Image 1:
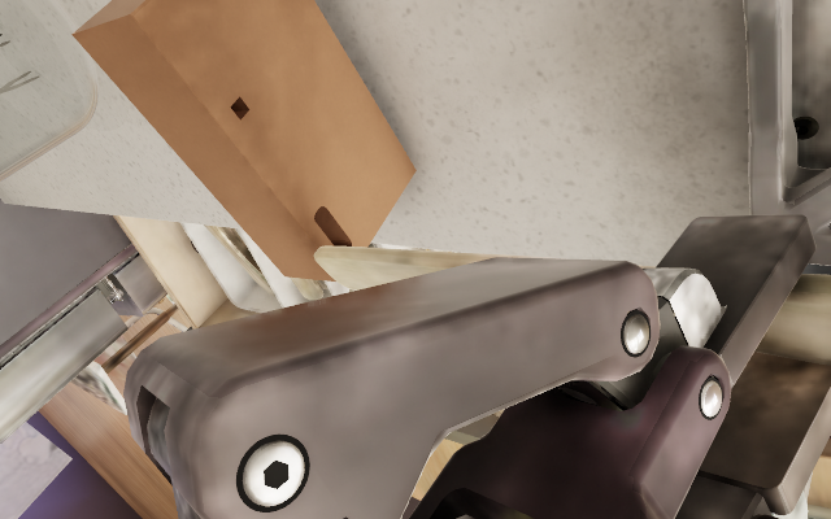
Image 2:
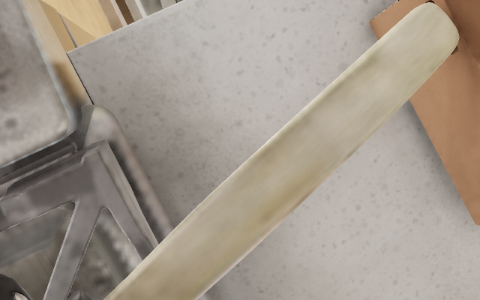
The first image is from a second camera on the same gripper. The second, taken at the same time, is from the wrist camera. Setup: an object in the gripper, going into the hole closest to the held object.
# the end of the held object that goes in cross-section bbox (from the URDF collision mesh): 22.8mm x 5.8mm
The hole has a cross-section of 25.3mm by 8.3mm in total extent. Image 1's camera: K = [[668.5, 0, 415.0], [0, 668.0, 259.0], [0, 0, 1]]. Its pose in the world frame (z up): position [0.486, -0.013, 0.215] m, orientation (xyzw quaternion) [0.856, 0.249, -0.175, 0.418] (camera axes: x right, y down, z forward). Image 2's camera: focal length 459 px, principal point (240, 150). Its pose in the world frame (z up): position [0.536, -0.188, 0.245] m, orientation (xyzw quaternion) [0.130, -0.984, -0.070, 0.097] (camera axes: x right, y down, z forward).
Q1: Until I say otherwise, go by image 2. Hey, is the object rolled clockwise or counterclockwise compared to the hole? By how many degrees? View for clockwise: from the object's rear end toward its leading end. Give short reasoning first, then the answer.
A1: Across its leading end, its midline runs from (432, 2) to (458, 33)
Matched to the hole, that would run from (433, 2) to (458, 33)
So it's rolled about 1° counterclockwise
Answer: counterclockwise, 1°
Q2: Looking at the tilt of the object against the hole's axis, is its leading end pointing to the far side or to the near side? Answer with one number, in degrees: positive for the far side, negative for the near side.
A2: 10
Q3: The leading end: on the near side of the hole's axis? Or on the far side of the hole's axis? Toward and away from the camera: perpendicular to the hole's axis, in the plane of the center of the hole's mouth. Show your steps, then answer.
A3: Image 2: leading end at (445, 17), hole at (440, 27)
Image 1: leading end at (328, 266), hole at (333, 231)
Let g be the gap along the axis, d the offset away from image 2's camera, and s the offset downward in image 2
s ≈ -2.5 mm
In image 2 it looks -3.1 mm out along the axis: 0.85 g + 0.52 d = -3.1
In image 1 it looks 14.1 mm across the axis (down is positive): -0.77 d - 0.64 s = 14.1
Solving: g = 6.3 mm, d = -16.2 mm
Answer: near side
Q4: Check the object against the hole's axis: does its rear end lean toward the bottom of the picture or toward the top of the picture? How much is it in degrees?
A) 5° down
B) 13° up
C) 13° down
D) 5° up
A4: C
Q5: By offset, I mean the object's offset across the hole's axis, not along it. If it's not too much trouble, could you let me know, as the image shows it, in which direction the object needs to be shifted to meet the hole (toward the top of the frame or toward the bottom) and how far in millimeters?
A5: Toward the bottom of the frame, 2.5 mm
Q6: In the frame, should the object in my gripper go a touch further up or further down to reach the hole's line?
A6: down
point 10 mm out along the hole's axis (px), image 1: (351, 232)
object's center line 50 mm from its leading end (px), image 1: (398, 274)
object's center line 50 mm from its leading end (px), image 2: (361, 98)
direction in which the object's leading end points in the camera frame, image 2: [0.72, -0.66, 0.23]
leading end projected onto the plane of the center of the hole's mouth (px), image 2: (459, 10)
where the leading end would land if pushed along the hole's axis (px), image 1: (317, 265)
